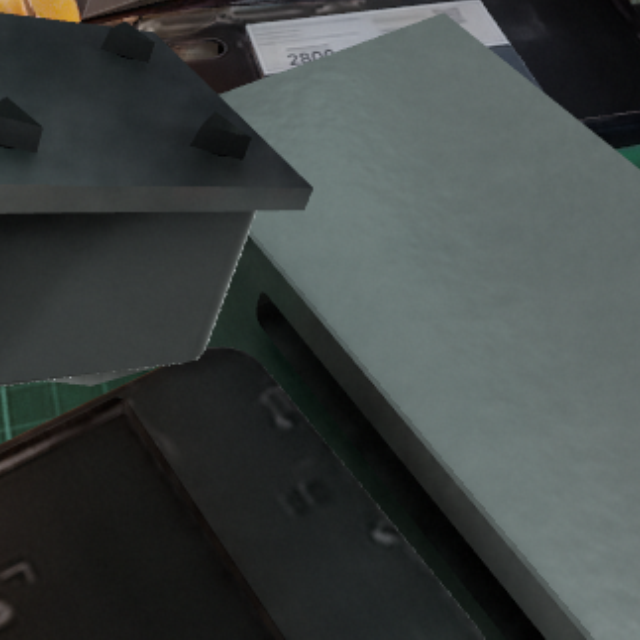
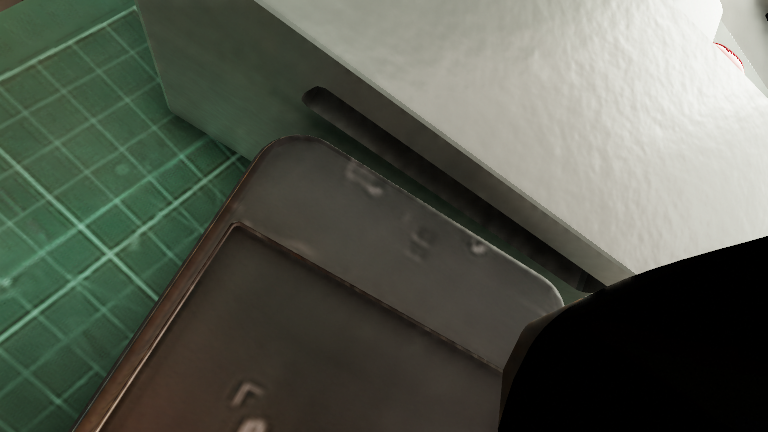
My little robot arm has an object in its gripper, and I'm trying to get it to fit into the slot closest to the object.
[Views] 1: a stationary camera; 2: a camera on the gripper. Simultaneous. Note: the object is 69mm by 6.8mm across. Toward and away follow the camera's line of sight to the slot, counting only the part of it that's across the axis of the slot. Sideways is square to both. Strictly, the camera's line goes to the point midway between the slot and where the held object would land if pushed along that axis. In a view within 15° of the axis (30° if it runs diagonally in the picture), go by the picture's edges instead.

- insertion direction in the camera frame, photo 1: [0.82, -0.38, 0.43]
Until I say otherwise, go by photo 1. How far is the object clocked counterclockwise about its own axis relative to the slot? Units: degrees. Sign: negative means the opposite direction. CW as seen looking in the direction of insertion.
5
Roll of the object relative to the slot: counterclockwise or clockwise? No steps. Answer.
counterclockwise
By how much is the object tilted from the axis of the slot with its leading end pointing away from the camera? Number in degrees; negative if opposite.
0
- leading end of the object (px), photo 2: [438, 210]
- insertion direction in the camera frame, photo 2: [0.45, -0.84, 0.30]
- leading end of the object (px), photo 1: [365, 488]
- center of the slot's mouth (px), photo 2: [468, 203]
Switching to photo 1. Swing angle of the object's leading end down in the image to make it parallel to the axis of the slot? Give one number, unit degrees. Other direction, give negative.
0
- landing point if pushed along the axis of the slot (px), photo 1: [380, 479]
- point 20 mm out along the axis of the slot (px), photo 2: [424, 299]
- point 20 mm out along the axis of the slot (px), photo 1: [267, 553]
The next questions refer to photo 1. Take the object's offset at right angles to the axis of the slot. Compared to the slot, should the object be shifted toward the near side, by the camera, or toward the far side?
Toward the near side, 5.6 mm.
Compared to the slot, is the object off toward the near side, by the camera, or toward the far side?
Toward the far side, 5.6 mm.
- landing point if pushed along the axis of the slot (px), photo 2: [443, 200]
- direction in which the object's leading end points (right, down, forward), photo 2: [0.45, -0.84, 0.30]
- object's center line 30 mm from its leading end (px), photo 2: [368, 354]
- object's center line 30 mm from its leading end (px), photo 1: [169, 605]
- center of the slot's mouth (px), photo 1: [395, 476]
